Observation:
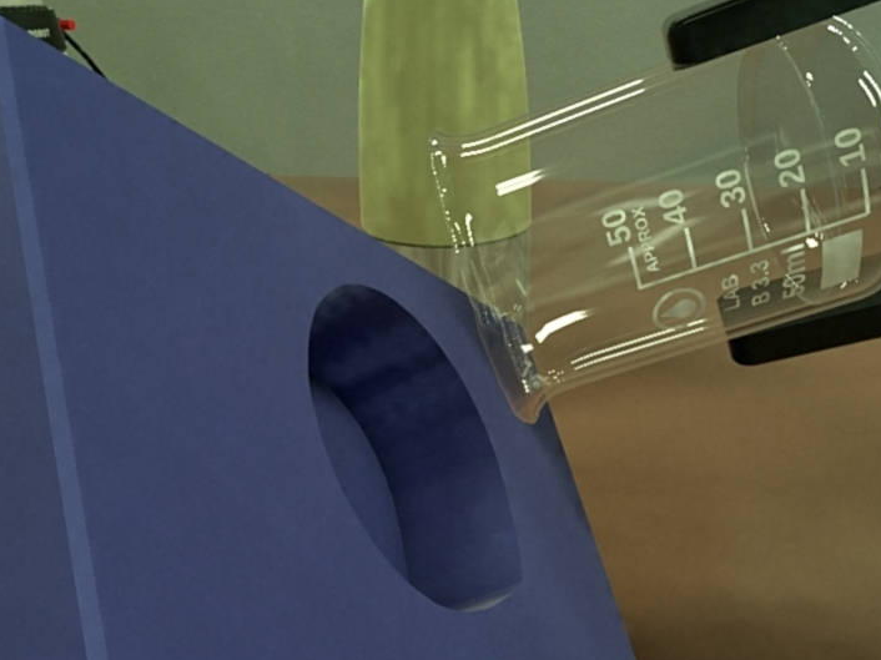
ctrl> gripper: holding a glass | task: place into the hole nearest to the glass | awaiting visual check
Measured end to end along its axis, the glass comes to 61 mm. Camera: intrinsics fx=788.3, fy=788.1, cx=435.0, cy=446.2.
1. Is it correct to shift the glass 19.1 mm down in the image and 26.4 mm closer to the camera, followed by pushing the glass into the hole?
No. Swing the glass's tail end 8.0° up in the image and 13.3° closer to the camera, pivoting on its leading end. Then make that move, and guide it straight in.

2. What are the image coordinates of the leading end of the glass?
[480, 292]

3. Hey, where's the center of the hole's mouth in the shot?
[430, 454]

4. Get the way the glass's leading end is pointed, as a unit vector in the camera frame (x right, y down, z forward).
[-0.94, 0.28, 0.19]

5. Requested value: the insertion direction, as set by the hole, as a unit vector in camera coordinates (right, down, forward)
[-0.83, 0.36, 0.42]

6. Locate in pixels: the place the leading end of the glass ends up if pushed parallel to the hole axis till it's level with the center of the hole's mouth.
[437, 314]

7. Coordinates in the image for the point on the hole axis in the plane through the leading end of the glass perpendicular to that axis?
[482, 431]

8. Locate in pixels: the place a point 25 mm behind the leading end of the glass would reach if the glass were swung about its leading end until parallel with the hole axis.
[618, 219]
